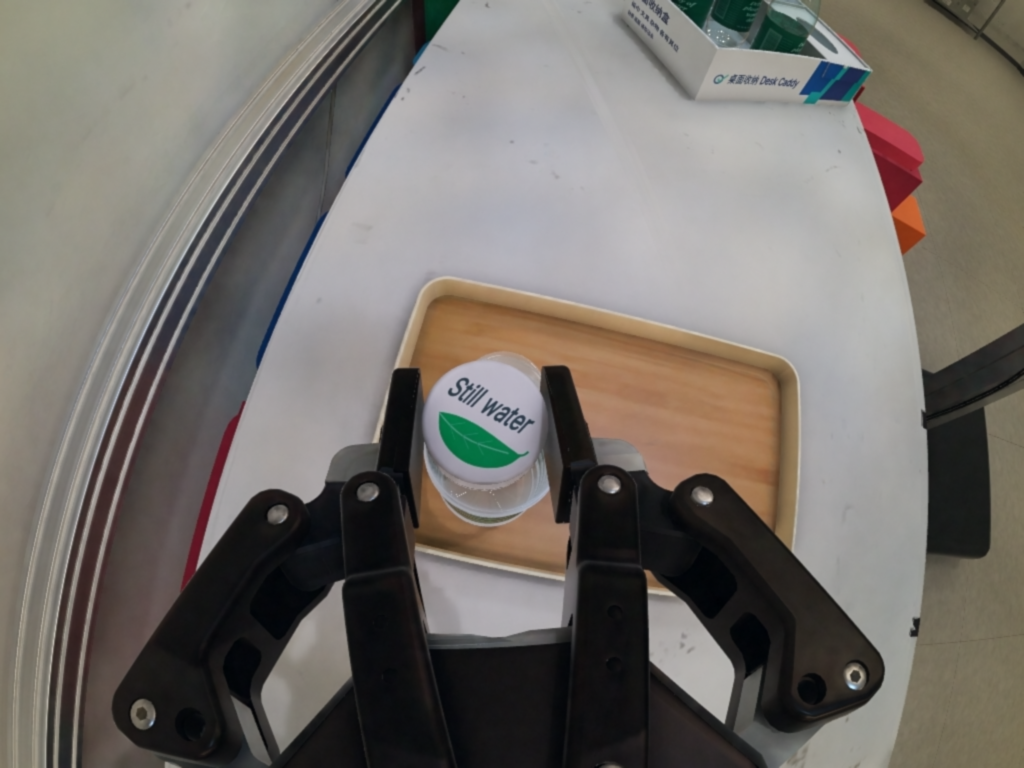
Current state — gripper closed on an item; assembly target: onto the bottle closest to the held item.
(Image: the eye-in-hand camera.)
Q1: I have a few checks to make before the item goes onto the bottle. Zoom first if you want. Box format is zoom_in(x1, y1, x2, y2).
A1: zoom_in(300, 270, 640, 610)
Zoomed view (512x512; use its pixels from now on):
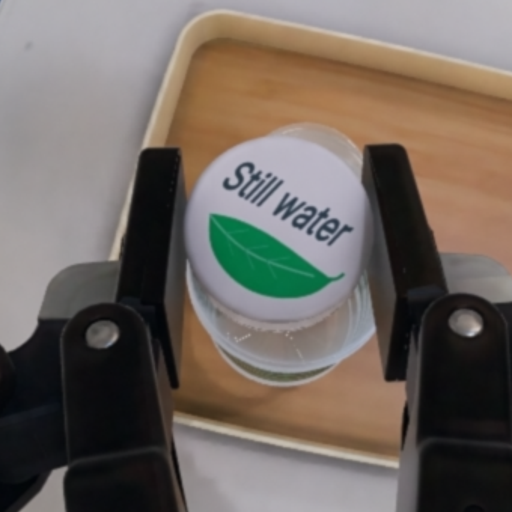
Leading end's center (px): (277, 242)
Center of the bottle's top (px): (307, 181)
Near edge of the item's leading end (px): (264, 331)
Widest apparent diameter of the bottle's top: 130 px
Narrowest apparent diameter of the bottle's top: 122 px
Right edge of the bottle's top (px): (371, 190)
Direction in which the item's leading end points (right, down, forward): [-0.07, 0.27, 0.96]
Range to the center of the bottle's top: 14.7 cm
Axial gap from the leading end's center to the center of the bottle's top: 5.6 mm
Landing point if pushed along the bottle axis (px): (276, 249)
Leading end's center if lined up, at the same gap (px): (309, 171)

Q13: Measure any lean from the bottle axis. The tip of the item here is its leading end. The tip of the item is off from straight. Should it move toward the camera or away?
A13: toward

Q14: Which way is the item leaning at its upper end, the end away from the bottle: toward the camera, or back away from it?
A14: Toward the camera

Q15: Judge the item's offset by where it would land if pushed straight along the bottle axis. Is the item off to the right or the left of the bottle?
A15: It's off to the left.

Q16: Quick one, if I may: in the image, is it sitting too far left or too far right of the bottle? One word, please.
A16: left

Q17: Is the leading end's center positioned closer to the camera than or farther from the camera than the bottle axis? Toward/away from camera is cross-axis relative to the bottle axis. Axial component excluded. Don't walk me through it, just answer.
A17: Closer
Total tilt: 4°
